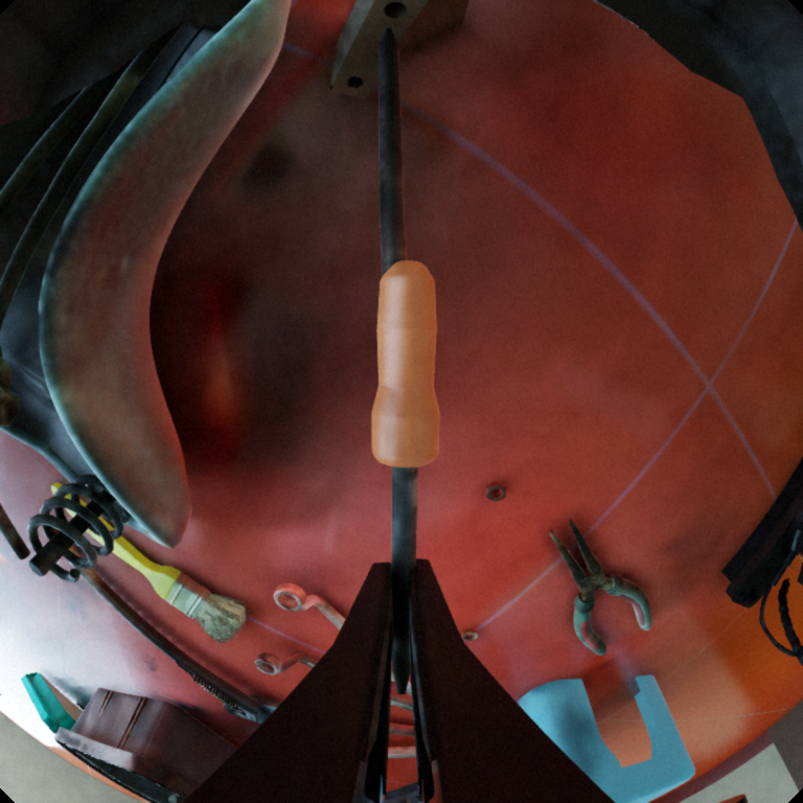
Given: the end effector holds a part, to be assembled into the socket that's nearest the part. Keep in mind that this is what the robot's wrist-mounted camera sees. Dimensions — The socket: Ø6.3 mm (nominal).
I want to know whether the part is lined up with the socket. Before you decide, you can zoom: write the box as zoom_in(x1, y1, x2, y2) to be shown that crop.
zoom_in(340, 0, 460, 120)
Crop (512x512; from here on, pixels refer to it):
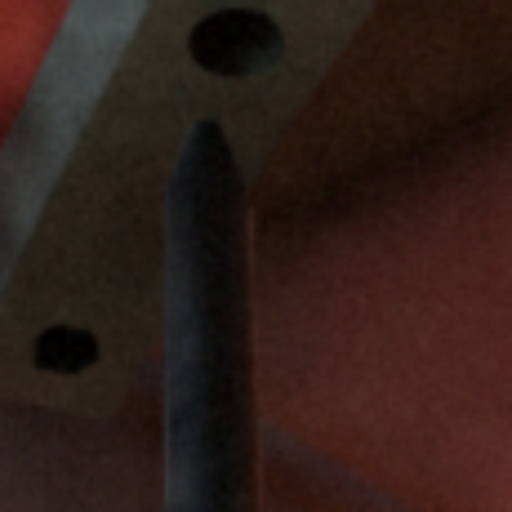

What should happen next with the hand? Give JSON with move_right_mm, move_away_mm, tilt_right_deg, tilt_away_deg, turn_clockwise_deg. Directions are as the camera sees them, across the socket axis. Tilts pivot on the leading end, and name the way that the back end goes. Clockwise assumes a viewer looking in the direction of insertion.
{"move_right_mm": 2.0, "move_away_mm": -5.7, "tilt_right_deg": 0, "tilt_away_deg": -8, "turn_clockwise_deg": 0}
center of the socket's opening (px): (236, 43)
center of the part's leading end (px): (206, 128)
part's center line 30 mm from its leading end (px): (205, 432)
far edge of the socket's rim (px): (236, 78)
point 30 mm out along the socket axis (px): (240, 287)
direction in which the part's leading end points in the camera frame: [-0.01, -0.99, -0.11]
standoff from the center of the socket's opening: 3.2 mm
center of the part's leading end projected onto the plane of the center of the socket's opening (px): (206, 106)
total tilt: 7.6°
